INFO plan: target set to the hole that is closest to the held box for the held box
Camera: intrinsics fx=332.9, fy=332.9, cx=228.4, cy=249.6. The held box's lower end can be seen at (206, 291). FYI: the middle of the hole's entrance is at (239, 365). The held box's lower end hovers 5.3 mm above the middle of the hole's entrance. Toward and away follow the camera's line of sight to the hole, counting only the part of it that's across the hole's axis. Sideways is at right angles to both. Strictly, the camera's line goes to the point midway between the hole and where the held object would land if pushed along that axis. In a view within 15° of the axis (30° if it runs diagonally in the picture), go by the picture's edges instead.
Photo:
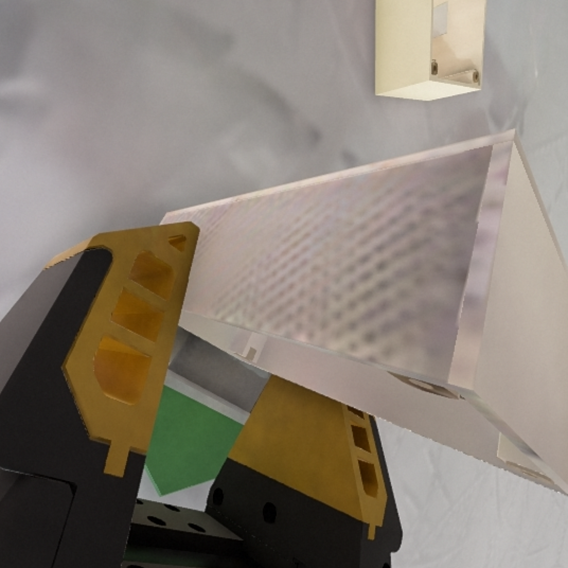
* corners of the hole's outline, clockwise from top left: (213, 297), (297, 360), (262, 424), (164, 372)
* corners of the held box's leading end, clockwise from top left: (166, 211), (272, 292), (241, 360), (116, 290)
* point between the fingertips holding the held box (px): (259, 283)
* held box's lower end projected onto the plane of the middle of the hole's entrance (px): (200, 289)
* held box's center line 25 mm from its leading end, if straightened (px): (238, 307)
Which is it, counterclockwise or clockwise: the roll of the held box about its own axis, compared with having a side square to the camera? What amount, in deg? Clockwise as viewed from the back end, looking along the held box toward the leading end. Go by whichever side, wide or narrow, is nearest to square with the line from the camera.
17° clockwise
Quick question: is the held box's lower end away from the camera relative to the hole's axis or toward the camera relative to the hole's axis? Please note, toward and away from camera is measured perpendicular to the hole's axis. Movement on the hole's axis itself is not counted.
toward
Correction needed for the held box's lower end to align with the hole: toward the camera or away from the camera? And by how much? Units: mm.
42.3 mm away
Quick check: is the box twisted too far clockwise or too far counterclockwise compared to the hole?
counterclockwise
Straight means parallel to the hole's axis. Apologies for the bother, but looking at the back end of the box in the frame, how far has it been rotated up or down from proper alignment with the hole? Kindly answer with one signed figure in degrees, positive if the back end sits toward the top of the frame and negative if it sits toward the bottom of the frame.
+6°
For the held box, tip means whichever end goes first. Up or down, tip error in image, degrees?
Down 6°
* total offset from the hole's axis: 46.9 mm
